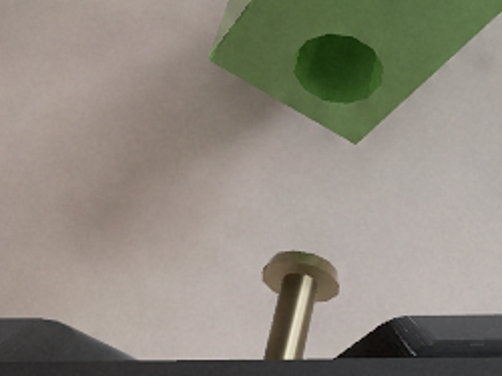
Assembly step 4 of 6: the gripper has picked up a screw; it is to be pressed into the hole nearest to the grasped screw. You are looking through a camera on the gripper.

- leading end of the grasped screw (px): (304, 263)
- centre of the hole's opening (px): (337, 70)
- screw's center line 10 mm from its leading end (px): (289, 331)
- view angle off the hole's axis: 43 degrees
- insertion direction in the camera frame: [0.21, -0.79, 0.57]
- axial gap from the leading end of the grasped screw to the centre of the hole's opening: 31.5 mm
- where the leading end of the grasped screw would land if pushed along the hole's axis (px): (341, 95)
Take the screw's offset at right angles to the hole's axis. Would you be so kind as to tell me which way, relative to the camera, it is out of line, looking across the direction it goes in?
Away from the camera
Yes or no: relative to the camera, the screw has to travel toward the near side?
Yes
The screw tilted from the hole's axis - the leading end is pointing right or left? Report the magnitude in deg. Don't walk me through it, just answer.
0 degrees
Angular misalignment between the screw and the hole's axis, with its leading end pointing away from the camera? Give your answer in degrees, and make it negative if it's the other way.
-5
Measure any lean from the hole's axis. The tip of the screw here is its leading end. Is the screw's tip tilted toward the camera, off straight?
Yes.
